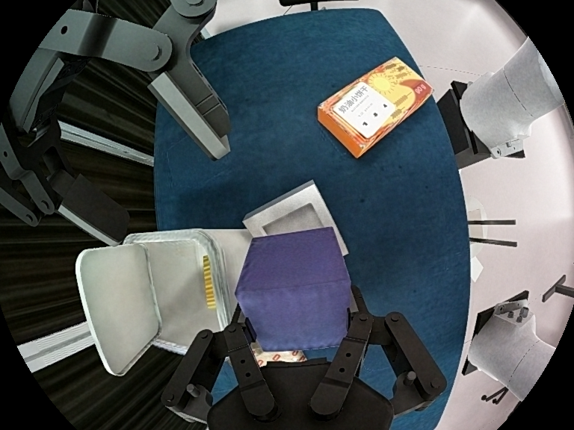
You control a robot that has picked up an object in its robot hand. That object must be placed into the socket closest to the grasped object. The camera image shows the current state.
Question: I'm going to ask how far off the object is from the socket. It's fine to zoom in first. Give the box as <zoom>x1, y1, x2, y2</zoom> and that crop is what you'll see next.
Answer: <zoom>190, 160, 400, 370</zoom>
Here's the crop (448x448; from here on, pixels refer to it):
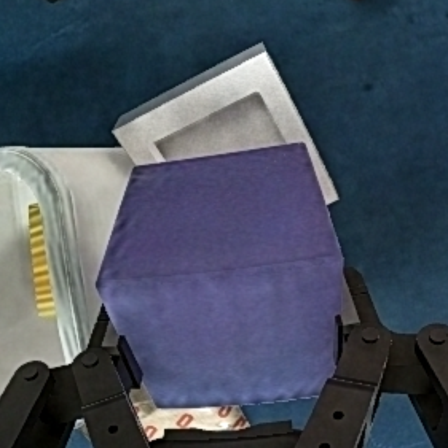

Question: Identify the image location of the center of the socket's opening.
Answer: [231, 169]

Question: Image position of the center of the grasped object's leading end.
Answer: [231, 223]

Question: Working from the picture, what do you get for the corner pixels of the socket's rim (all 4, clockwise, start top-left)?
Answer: [146, 146], [258, 90], [311, 190], [208, 235]

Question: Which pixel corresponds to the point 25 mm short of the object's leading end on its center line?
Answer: [232, 262]

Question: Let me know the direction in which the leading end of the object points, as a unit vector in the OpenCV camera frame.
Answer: [0.03, -0.40, 0.92]

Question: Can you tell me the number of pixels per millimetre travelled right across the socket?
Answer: 1.7

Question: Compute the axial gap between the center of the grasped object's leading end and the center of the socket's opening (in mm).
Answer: 68.7

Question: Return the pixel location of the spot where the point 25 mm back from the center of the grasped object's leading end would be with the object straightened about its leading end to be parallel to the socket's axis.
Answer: [232, 261]

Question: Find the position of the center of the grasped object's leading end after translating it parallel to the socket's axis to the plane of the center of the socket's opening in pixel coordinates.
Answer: [228, 152]

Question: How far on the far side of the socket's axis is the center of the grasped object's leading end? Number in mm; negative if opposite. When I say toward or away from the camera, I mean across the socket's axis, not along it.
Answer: -11.8

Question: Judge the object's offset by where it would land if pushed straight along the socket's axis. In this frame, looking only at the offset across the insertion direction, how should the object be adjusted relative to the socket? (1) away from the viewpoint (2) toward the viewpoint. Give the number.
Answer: 1

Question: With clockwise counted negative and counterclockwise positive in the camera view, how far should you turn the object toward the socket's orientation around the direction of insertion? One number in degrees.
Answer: +19°

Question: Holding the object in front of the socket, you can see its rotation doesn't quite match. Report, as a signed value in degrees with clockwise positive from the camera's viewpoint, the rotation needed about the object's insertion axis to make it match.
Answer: -19 degrees

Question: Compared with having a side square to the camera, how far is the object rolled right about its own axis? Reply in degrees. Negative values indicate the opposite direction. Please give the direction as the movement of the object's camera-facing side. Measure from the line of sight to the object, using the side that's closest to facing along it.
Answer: -7

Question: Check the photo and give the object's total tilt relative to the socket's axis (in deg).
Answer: 1
